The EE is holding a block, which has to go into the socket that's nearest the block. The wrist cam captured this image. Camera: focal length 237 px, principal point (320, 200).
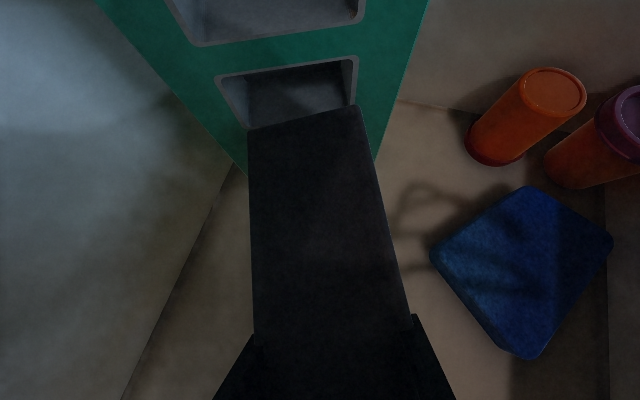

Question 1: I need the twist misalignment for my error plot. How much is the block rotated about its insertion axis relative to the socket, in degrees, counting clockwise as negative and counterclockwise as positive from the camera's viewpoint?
8°
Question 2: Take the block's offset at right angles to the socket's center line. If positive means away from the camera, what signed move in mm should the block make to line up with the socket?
-11.4 mm
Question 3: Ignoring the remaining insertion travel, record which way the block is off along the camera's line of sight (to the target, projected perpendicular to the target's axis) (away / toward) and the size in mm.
Away, 11.4 mm
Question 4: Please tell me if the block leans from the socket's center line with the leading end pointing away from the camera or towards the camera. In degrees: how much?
1° away
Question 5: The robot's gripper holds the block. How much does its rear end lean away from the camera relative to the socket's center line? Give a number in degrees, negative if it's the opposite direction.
-1
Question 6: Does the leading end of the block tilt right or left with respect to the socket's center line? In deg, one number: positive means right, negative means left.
-1
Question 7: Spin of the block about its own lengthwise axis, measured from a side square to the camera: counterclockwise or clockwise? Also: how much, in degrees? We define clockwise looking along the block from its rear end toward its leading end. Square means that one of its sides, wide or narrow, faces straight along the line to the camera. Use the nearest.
10° counterclockwise
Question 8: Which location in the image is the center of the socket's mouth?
(292, 98)
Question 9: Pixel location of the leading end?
(308, 134)
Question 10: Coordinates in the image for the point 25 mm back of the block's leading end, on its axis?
(315, 182)
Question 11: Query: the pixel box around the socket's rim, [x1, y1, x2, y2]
[218, 58, 353, 127]
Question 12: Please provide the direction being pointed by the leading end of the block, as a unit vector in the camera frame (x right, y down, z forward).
[-0.13, -0.94, 0.33]
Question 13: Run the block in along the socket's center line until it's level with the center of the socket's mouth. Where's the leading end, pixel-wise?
(306, 114)
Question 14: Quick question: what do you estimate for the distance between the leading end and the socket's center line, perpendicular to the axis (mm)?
12.6
